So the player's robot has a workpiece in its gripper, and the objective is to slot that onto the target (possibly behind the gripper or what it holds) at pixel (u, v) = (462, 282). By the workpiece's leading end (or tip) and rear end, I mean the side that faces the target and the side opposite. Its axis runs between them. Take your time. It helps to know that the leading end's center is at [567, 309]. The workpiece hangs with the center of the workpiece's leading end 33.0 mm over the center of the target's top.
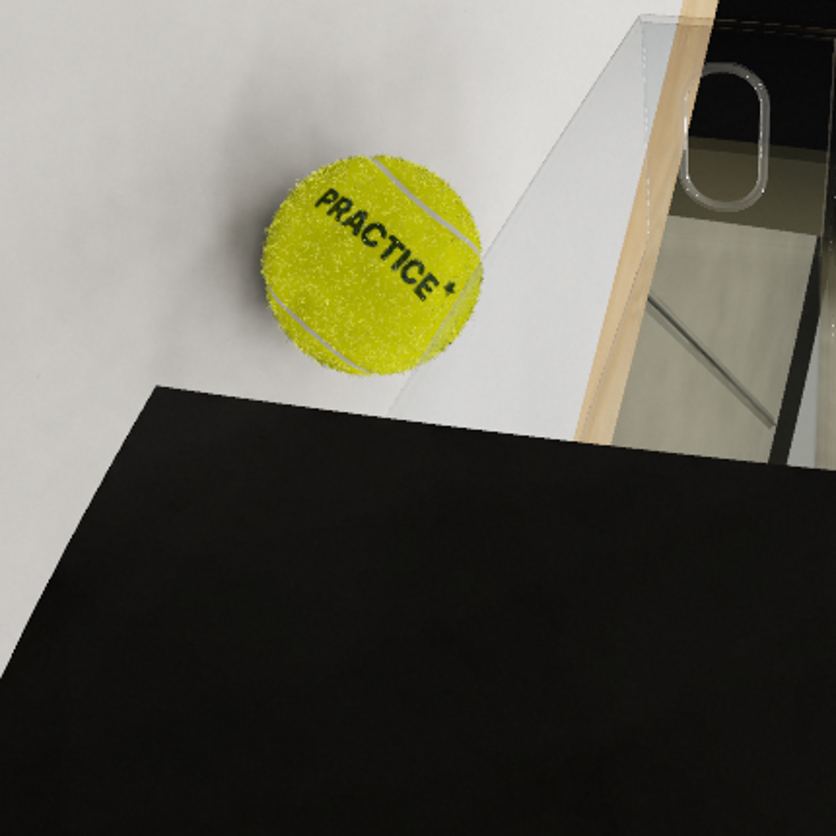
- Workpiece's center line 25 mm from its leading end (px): [660, 316]
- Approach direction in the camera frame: [-0.88, -0.18, 0.43]
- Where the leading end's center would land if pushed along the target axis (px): [464, 291]
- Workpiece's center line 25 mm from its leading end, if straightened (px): [654, 324]

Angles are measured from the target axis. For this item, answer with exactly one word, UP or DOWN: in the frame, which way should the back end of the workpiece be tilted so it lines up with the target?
DOWN

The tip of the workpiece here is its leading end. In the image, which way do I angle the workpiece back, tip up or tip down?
Tip up

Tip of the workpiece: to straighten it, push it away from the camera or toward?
Away

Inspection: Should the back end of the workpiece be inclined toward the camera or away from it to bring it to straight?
The back end should be inclined 13° toward the camera.

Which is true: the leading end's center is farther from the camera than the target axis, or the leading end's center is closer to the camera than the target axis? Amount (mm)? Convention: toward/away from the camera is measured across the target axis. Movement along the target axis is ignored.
2.2 mm farther

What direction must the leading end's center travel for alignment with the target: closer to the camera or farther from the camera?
Closer

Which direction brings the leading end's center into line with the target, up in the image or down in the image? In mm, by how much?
2.4 mm up
